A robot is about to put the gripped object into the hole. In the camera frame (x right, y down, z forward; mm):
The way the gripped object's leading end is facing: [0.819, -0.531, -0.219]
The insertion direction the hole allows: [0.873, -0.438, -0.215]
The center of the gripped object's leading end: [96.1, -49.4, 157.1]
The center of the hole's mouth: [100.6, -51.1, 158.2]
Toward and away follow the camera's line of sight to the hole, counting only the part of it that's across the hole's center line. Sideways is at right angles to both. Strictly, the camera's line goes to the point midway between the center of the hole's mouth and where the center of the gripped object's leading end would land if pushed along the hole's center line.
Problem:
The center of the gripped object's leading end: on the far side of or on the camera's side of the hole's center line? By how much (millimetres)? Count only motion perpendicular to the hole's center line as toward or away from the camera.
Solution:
Camera's side, 2 mm
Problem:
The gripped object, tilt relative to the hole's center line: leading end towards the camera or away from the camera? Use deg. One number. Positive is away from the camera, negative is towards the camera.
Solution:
0
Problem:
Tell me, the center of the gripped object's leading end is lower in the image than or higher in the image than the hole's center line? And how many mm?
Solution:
0 mm
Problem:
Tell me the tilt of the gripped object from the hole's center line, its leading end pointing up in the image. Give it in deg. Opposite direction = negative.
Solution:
+6
